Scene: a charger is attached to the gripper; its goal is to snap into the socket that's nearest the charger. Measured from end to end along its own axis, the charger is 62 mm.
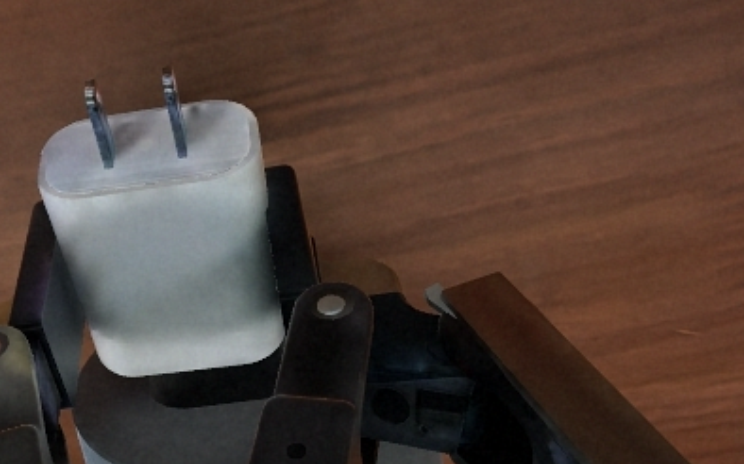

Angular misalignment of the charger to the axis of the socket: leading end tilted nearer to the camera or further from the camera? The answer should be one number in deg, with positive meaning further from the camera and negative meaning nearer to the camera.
17
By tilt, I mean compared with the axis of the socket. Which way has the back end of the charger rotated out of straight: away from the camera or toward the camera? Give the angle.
Toward the camera, 17°
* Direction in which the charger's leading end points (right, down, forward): [0.18, 0.72, 0.67]
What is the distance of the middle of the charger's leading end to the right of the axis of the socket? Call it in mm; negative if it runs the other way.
-10.0
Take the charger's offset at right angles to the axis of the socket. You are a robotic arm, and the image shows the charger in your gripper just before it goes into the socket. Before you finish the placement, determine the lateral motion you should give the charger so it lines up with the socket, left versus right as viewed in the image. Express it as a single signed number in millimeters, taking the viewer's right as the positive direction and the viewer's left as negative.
+10.0 mm
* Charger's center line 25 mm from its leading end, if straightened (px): (168, 218)
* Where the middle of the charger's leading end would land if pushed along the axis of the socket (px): (200, 374)
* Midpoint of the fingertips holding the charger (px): (173, 220)
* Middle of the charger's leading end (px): (190, 327)
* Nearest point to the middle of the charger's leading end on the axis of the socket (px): (238, 316)
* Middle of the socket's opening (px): (246, 363)
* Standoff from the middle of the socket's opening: 11.6 mm
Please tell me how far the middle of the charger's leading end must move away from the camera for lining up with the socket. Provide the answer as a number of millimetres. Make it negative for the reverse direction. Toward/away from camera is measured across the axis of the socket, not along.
0.7
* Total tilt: 17°
